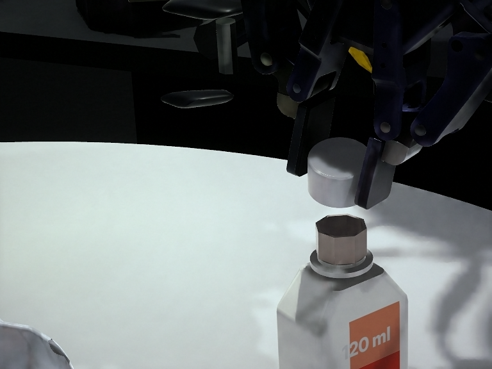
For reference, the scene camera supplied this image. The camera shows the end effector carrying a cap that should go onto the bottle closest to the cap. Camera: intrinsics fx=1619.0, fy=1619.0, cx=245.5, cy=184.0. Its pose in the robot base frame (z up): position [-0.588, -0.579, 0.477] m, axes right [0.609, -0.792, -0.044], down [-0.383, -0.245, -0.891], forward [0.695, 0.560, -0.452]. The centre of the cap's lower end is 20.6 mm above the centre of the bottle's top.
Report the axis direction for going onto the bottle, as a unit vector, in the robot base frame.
[0.00, 0.00, -1.00]
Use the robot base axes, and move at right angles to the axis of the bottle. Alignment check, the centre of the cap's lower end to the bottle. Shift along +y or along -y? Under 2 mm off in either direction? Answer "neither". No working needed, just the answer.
neither
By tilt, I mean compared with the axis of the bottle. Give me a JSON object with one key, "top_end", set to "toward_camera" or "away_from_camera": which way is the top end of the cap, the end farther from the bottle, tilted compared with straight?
{"top_end": "toward_camera"}
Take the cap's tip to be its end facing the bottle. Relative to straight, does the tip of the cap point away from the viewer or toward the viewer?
away
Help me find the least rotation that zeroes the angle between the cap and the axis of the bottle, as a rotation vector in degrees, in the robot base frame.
[-9, 12, 0]
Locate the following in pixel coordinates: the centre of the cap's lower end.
(339,186)
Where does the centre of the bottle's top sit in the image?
(340,225)
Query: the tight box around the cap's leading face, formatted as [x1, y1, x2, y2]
[307, 164, 371, 207]
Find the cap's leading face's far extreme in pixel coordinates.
(339,164)
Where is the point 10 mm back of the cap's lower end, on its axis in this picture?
(339,170)
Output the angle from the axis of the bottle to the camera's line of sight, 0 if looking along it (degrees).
62
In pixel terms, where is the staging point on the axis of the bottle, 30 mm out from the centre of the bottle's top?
(339,168)
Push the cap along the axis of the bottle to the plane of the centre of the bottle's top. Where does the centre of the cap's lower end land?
(340,224)
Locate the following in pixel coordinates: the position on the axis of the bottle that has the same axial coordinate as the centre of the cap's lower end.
(340,186)
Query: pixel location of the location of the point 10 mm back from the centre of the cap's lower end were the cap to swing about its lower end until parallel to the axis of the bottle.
(339,166)
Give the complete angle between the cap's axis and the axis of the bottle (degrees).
15
